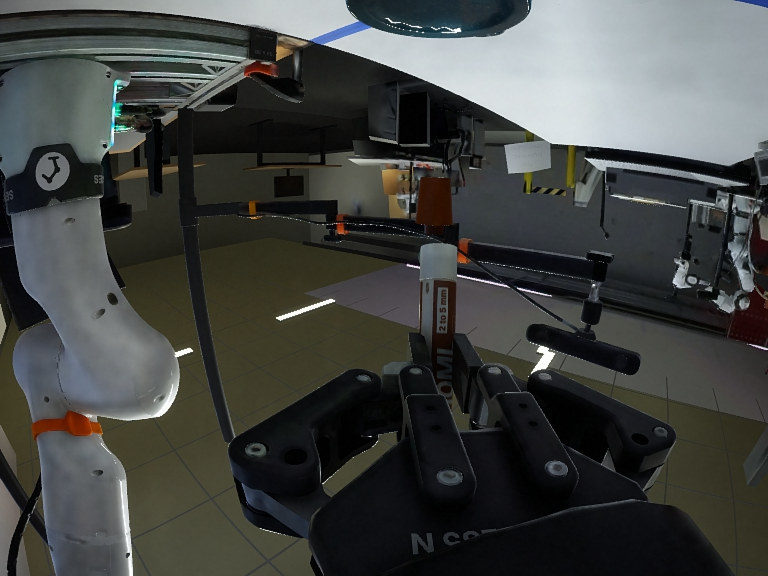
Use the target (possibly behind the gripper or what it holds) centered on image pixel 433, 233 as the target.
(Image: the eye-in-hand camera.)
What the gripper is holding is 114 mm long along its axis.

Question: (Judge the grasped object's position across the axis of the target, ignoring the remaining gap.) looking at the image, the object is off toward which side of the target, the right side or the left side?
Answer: the right side
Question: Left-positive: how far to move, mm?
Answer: 2.7 mm
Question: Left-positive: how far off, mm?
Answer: -2.7 mm
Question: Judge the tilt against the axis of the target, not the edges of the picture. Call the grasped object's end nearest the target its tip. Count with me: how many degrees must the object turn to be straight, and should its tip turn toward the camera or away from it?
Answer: 25 degrees, toward the camera.
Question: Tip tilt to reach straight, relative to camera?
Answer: 25° toward the camera.
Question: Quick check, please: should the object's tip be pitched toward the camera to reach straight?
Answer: Yes
